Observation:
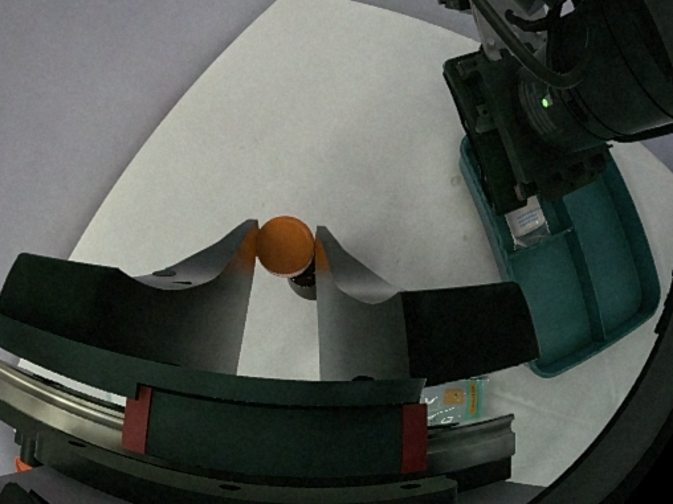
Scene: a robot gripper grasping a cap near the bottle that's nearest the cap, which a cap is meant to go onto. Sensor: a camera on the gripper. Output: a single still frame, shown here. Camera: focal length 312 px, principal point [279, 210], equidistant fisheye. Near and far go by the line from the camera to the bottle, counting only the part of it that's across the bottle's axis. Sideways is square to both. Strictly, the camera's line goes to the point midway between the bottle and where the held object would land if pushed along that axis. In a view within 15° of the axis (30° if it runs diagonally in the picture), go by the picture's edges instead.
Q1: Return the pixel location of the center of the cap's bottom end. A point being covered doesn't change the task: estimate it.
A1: [285, 249]

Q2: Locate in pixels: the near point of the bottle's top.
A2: [316, 269]

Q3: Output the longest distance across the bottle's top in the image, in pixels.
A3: 40

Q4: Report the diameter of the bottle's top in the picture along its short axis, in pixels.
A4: 36

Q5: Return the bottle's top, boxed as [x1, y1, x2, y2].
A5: [281, 241, 318, 280]

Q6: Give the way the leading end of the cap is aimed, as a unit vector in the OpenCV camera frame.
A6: [0.05, 0.27, 0.96]

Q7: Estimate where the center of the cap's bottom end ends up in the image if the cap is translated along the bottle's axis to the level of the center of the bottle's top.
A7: [303, 259]

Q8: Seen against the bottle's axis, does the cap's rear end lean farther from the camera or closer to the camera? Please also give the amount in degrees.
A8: 19.2° closer

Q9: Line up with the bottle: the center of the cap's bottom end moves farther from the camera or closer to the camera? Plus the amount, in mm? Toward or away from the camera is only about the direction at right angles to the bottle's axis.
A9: 2.0 mm farther
